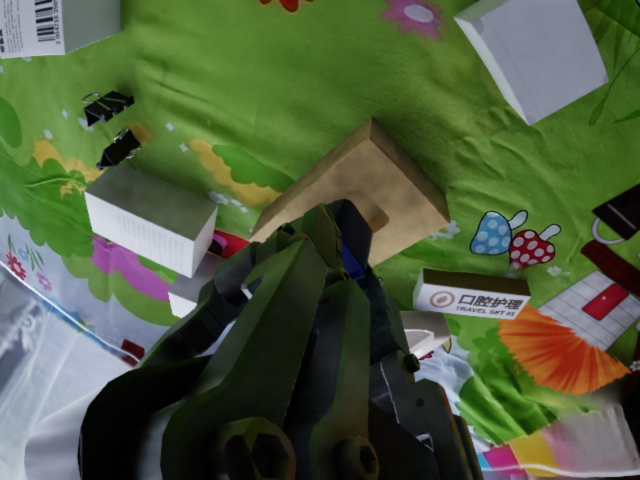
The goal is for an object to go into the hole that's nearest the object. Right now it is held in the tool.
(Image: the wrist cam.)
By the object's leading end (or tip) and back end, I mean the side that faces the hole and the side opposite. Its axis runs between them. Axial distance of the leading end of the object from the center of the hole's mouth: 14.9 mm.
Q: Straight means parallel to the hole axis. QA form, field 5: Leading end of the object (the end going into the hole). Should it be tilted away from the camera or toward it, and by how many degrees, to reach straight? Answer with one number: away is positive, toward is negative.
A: -2°
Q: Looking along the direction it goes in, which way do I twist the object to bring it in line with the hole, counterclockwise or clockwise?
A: Twist it 10° counterclockwise.
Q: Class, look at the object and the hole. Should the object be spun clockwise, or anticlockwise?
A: anticlockwise
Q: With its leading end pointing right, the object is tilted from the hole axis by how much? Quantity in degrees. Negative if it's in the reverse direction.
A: +7
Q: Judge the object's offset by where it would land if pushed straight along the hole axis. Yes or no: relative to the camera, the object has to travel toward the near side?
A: No
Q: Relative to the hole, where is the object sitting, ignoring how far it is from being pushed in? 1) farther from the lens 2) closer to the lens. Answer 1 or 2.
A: 2
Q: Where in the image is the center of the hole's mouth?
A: (337, 228)
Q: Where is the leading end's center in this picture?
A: (320, 232)
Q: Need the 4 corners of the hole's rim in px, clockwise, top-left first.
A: (287, 235), (354, 184), (393, 221), (324, 263)
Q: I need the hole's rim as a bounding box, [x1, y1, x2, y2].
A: [287, 184, 393, 263]
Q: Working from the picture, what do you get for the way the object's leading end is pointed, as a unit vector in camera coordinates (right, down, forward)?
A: [0.29, -0.62, 0.73]
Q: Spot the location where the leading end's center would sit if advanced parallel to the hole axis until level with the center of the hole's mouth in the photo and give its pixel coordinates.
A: (326, 212)
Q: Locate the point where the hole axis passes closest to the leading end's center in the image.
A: (333, 249)
